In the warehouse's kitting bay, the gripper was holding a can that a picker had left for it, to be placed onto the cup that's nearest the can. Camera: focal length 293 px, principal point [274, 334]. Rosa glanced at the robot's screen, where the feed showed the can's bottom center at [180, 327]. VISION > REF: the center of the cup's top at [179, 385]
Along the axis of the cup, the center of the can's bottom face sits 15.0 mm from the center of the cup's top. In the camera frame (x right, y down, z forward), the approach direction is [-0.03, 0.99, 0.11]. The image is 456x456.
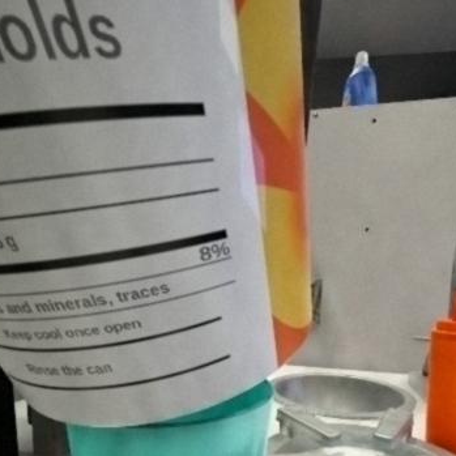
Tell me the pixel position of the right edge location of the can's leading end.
[303, 301]
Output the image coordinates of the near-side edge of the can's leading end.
[201, 414]
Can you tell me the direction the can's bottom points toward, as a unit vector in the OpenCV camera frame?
[0.10, 0.86, 0.51]
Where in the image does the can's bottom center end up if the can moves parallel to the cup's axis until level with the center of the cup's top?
[180, 386]
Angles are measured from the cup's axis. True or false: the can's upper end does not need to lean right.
false
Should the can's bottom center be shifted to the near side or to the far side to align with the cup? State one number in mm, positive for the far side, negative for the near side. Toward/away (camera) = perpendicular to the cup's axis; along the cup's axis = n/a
0.6
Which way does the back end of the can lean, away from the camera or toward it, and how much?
Toward the camera, 22 degrees.
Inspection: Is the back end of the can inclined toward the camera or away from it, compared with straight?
The back end is inclined 22° toward the camera.
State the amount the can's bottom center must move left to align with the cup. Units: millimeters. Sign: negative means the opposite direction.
0.3
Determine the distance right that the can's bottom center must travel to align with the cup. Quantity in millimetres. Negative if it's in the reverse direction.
-0.3
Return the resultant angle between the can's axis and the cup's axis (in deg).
26 degrees
